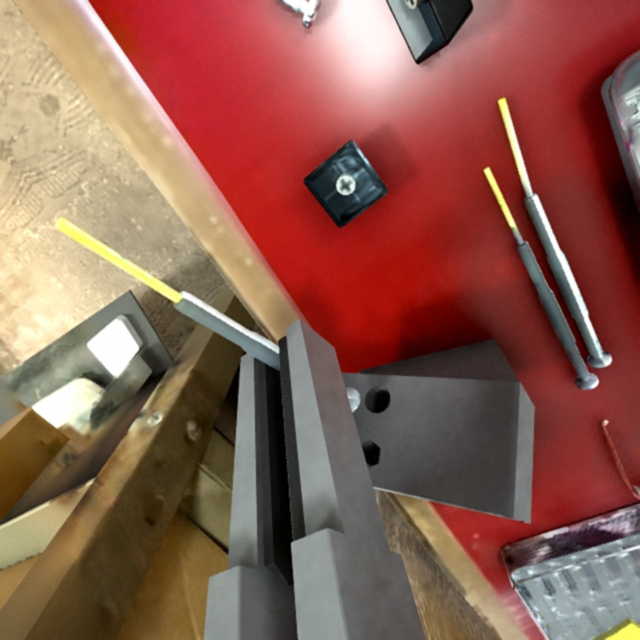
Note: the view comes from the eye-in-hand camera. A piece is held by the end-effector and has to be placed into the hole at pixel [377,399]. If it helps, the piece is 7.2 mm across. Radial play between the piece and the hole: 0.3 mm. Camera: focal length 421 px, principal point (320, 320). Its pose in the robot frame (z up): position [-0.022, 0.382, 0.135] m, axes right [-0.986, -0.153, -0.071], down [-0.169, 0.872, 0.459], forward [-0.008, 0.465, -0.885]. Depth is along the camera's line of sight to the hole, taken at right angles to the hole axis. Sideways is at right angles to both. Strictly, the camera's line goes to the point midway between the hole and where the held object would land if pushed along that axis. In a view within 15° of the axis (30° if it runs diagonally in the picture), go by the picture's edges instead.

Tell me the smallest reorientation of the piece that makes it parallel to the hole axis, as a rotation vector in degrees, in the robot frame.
[-3, -4, -2]
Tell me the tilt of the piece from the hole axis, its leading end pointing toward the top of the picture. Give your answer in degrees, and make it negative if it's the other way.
-1
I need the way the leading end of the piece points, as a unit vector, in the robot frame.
[-0.66, 0.62, -0.43]
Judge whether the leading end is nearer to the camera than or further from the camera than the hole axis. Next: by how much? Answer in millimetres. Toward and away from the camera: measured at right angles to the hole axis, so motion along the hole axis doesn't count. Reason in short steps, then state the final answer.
Leading end at (350, 401), hole at (377, 399)
Gap along the axis ≈ 5.5 mm
Pushed straight in, it lands at (359, 406)
Its miss has a component of 12.2 px further from the camera
Scale that way ≈ 3.12 px/mm
Offset = 12.2 / 3.12 = 3.9 mm
Answer: further, 3.9 mm
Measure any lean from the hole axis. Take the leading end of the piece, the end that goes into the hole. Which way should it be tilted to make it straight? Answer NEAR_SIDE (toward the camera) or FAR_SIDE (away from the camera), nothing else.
FAR_SIDE
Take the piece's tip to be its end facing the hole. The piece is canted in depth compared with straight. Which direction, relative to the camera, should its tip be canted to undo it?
Away from the camera
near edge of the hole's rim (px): (388, 405)
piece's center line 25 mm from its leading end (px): (293, 366)
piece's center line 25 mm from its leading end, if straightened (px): (298, 372)
